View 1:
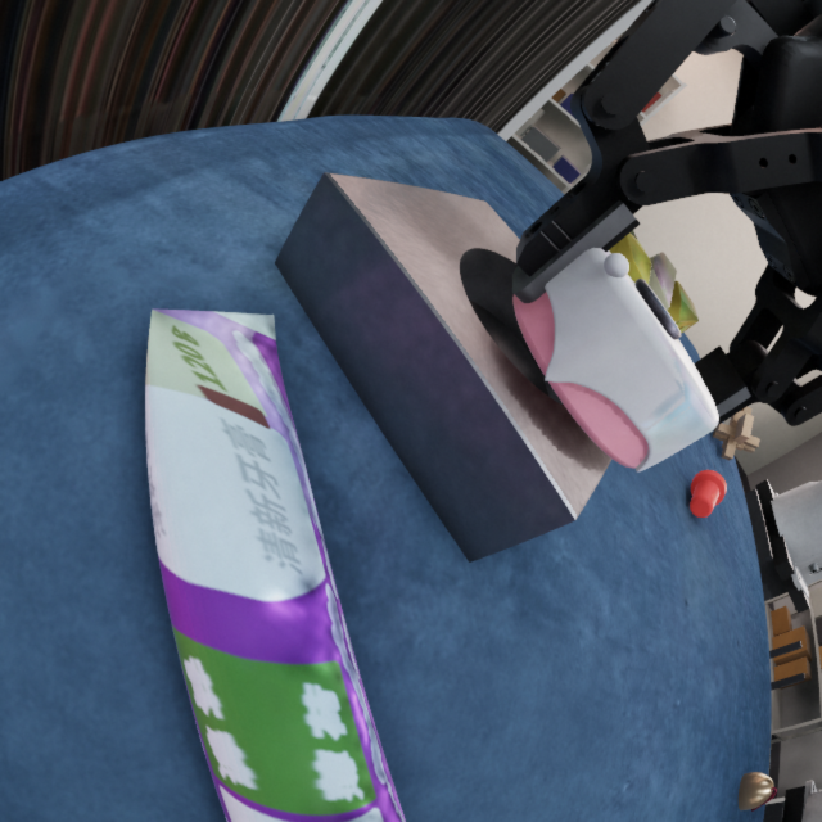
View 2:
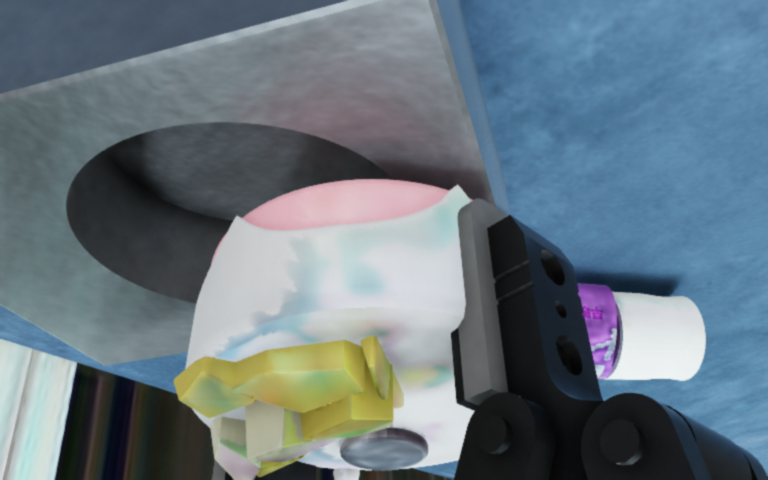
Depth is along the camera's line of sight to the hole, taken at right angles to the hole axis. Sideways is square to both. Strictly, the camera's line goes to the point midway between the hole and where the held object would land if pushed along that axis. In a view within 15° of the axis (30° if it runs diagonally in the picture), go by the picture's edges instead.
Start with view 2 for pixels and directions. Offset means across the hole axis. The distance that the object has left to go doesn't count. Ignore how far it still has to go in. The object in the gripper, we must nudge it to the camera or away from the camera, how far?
To the camera, 4 mm.
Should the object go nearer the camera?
Yes
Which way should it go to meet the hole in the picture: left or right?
Left
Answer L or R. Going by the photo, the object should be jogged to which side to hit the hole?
L
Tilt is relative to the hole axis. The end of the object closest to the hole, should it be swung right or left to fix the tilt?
It should be swung left.
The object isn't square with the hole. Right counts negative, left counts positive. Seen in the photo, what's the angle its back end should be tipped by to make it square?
-2°
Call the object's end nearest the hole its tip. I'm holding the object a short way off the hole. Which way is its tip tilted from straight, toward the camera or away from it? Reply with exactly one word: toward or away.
away
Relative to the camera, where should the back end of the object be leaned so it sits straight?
Away from the camera
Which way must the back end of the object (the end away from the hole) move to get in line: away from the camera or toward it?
Away from the camera
